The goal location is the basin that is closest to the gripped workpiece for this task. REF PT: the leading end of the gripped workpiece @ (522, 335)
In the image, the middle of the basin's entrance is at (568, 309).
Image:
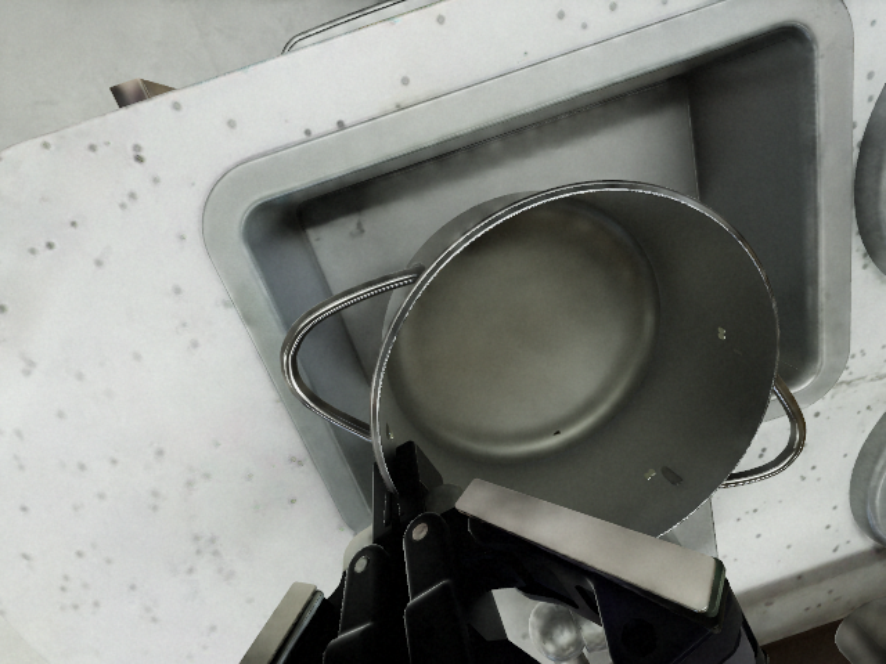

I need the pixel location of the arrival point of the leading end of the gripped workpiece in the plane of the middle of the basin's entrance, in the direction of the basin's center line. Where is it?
(519, 331)
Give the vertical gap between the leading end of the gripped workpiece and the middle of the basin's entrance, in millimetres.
4.9
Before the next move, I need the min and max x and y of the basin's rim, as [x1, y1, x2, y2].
[230, 14, 822, 530]
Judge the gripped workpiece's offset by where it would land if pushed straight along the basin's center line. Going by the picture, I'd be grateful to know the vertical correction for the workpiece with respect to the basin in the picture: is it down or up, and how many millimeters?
Up, 9.0 mm
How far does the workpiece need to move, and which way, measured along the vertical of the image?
9.0 mm toward the top
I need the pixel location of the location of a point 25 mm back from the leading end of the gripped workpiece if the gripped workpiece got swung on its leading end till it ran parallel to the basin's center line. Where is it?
(540, 359)
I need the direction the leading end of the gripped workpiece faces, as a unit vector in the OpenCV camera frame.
[-0.17, -0.34, 0.93]
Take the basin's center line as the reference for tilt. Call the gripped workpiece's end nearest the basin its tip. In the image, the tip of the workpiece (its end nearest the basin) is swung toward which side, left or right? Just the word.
left
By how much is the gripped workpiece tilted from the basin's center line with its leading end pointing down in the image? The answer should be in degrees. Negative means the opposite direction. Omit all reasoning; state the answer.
1
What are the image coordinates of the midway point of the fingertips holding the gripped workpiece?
(406, 465)
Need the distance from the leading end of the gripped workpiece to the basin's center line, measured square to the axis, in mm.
22.7
